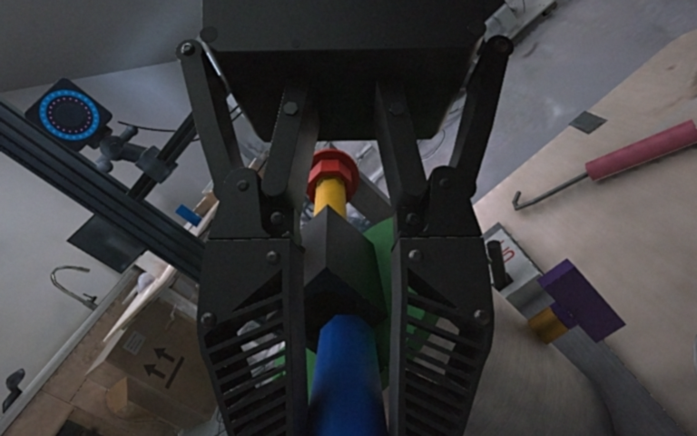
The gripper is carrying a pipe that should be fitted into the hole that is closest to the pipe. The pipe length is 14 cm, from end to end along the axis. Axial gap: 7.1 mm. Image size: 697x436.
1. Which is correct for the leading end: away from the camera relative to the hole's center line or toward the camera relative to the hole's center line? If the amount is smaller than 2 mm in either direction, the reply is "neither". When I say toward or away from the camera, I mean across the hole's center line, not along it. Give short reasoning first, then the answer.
Leading end at (346, 337), hole at (327, 318)
Gap along the axis ≈ 7.1 mm
Pushed straight in, it lands at (346, 326)
Its miss has a component of 8.0 px away from the camera
Scale that way ≈ 1.79 px/mm
Offset = 8.0 / 1.79 = 4.5 mm
Final answer: away

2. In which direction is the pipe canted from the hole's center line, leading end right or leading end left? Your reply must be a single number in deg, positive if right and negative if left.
+2

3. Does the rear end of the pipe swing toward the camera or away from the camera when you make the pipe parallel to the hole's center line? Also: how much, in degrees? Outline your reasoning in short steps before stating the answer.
If it were straight, the pipe would be seen about 43° from end-on
It's seen about 27° from end-on
Its rear end leans 43 - 27 = 16° toward the camera, so its leading end points away from the camera
Final answer: away, 16°
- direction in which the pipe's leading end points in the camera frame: [0.00, -0.16, 0.99]
